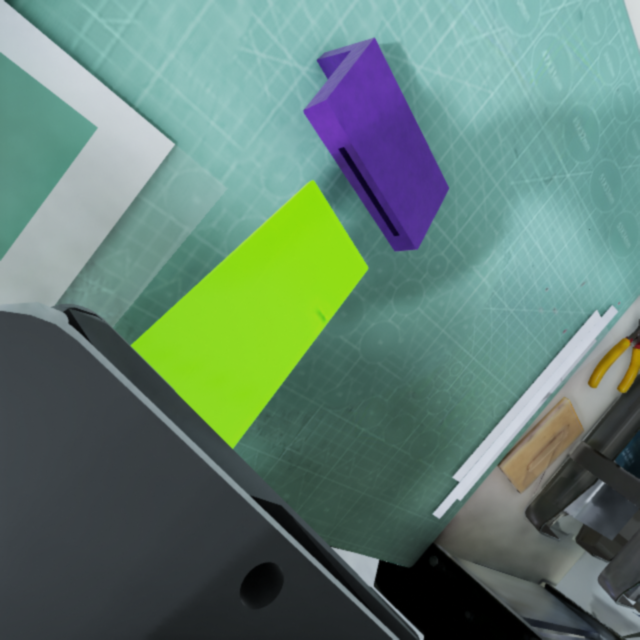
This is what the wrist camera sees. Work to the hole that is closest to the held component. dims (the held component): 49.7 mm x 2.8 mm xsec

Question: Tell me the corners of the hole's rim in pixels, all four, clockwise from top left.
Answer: (338, 148), (344, 146), (399, 235), (394, 236)
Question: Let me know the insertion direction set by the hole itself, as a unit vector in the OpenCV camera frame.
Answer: [0.47, -0.79, 0.39]
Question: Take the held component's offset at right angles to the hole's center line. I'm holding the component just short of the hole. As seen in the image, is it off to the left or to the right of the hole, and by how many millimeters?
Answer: To the left, 4.1 mm
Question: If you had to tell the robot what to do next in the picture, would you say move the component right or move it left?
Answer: I'd say move it right.
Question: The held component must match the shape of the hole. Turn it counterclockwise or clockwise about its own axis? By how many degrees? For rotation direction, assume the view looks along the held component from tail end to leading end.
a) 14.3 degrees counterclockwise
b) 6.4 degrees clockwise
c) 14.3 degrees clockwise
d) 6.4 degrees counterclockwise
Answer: b
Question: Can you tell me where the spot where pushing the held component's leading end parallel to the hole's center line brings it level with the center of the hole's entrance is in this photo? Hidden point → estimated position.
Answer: (351, 209)
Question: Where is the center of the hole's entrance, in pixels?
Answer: (371, 195)
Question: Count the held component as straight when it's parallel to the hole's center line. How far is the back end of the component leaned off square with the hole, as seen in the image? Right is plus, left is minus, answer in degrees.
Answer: -6.7°
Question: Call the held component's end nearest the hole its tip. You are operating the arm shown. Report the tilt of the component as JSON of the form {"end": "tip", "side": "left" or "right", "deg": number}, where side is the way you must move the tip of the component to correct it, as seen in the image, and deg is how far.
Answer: {"end": "tip", "side": "left", "deg": 6.7}
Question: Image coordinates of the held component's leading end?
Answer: (340, 226)
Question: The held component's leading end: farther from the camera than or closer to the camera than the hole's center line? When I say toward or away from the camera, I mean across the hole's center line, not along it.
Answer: Farther
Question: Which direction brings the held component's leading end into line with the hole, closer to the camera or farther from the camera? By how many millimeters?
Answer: 15.8 mm closer
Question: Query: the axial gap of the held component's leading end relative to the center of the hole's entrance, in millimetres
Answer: 11.6
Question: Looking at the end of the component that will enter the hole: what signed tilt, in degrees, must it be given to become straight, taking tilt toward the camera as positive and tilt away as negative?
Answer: 10.2°
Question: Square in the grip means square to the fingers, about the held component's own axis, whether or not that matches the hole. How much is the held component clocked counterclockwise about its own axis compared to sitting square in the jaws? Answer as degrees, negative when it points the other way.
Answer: -1.4
